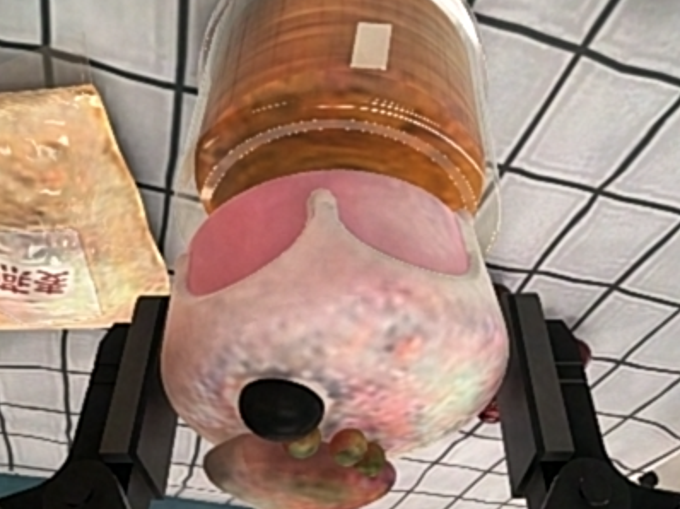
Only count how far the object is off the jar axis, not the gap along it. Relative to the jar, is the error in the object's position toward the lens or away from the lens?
Toward the lens
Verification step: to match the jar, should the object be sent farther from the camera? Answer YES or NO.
YES
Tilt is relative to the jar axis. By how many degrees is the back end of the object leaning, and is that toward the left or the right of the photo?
6°, toward the right.
